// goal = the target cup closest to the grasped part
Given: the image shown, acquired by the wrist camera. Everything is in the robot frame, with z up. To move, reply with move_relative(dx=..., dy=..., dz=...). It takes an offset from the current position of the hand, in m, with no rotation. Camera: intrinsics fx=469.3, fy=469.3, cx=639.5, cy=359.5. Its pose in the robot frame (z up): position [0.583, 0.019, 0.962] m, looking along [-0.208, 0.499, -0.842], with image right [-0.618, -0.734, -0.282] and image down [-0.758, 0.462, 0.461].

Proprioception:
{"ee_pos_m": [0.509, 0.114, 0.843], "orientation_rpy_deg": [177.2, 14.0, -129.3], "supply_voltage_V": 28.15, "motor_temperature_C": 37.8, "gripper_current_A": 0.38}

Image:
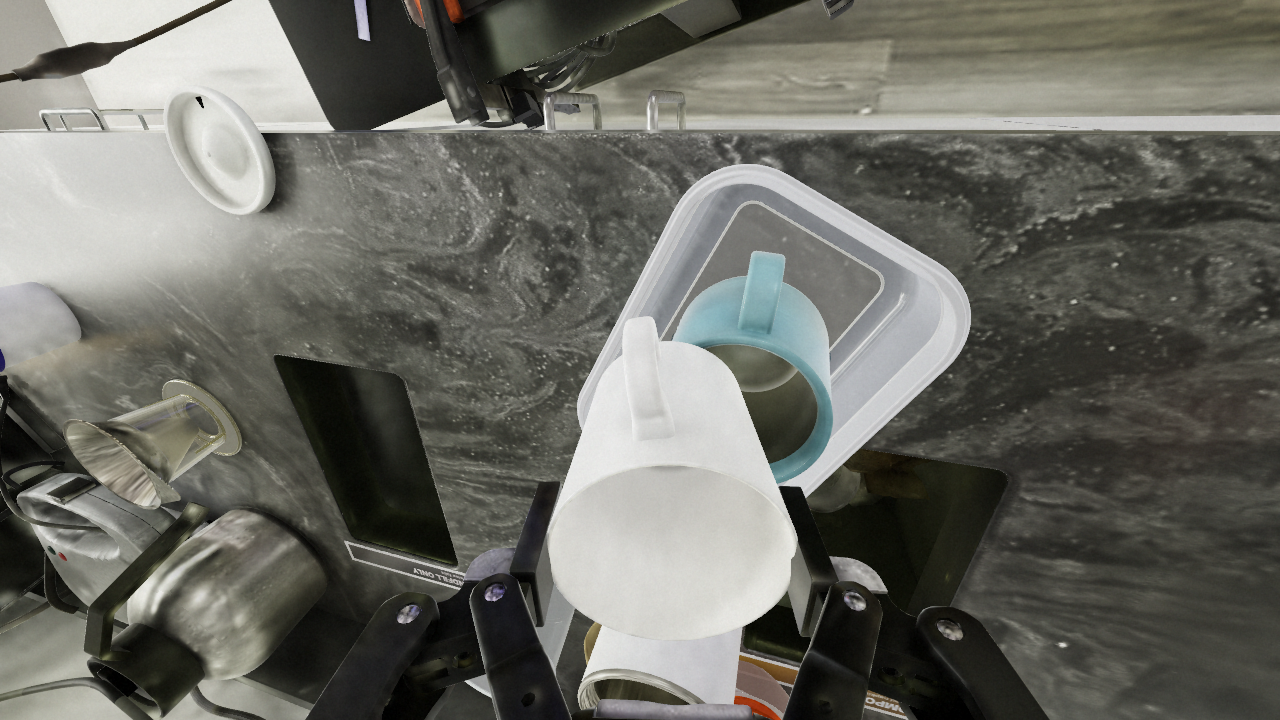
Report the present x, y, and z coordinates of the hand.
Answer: [0.509, 0.114, 0.843]
